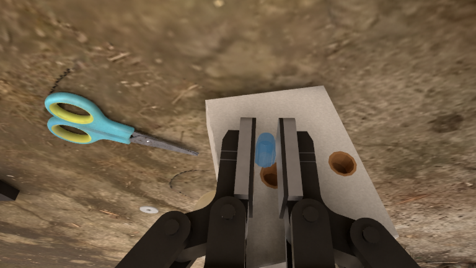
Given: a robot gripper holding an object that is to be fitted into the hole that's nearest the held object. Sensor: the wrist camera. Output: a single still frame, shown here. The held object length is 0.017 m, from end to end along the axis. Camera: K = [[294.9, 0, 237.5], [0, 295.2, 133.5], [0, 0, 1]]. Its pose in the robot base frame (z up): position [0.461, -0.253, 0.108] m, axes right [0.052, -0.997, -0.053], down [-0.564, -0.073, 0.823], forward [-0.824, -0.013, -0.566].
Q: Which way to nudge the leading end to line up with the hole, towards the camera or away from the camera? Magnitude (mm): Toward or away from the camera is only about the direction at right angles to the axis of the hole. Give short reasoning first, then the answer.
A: Leading end at (264, 158), hole at (274, 175)
Gap along the axis ≈ 6.8 mm
Pushed straight in, it lands at (262, 164)
Its miss has a component of 6.3 px away from the camera
Scale that way ≈ 1.69 px/mm
Offset = 6.3 / 1.69 = 3.7 mm
So: Towards, 3.7 mm

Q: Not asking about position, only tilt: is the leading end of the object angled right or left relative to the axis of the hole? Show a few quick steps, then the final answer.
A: Leading end at (264, 158)
10 mm back along its center line: (265, 147)
If it were straight, that would be at (267, 148)
The difference has a component of 1.8 px left
At about 2.1 px/mm, that's 1.8 / 2.1 = 0.9 mm
Its rear end leans asin(0.9 / 10) = 5° that way, so its leading end points right
So: Right

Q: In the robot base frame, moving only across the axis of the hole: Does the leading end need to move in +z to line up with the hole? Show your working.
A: Move right ≈ 7.3 mm, along [0.00, -0.97, 0.26]
Move away from the camera ≈ -3.7 mm, along [0.00, -0.26, -0.97]
z: 7.3 × 0.26 + -3.7 × -0.97 = 5.5 mm
So: Yes

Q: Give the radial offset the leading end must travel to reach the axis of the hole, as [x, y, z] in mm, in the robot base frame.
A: [0.0, -6.1, 5.5]

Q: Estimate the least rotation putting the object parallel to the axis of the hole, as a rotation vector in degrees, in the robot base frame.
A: [0, -2, -5]
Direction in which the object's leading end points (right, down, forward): [0.03, 0.60, 0.80]
